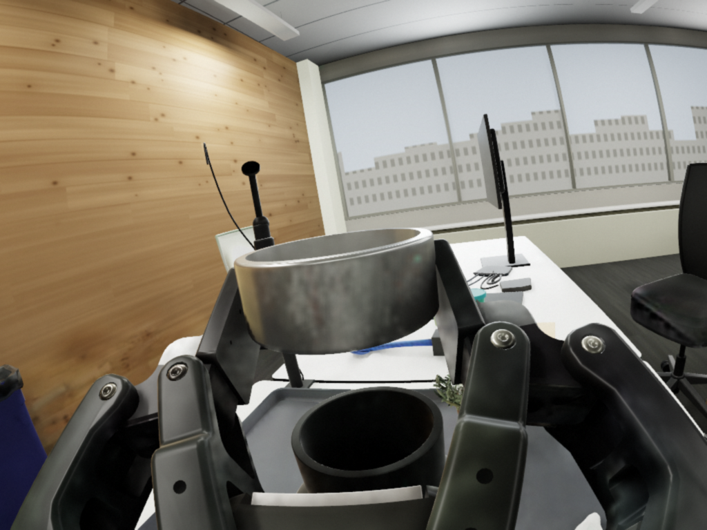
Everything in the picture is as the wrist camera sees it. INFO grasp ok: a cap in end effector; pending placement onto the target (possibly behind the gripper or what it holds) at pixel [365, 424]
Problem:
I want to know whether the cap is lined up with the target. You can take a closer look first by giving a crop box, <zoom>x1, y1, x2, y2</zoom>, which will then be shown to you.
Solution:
<zoom>180, 150, 560, 530</zoom>
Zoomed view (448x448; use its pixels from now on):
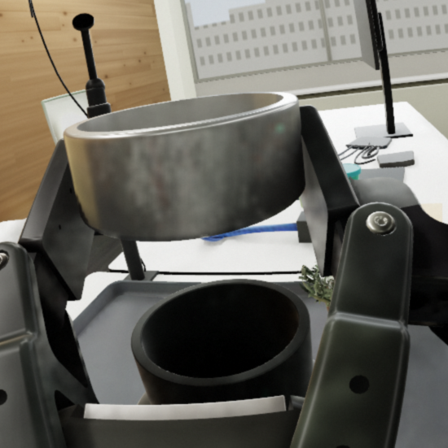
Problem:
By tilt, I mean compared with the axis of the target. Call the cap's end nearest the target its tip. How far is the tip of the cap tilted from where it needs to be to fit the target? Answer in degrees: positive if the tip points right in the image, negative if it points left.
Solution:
-2°
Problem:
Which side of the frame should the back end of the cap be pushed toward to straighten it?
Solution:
Left
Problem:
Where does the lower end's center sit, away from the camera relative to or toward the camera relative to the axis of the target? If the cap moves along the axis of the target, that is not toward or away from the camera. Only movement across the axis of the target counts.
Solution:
Away
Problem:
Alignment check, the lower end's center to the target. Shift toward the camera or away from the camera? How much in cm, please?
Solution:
0.6 cm toward
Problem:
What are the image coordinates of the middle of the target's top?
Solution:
(218, 323)
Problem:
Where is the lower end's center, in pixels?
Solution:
(192, 195)
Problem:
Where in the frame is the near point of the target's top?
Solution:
(231, 384)
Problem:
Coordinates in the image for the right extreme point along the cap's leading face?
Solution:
(301, 177)
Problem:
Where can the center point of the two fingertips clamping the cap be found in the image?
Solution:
(190, 144)
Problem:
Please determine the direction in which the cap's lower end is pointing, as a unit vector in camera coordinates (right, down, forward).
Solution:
[0.14, 0.97, 0.18]
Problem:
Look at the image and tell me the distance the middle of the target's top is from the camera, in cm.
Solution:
11.7 cm
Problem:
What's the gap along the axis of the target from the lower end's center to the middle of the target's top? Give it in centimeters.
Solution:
3.5 cm
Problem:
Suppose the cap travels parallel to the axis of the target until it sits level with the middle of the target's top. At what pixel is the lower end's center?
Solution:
(215, 312)
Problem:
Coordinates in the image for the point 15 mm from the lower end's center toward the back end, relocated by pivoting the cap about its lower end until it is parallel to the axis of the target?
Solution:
(182, 137)
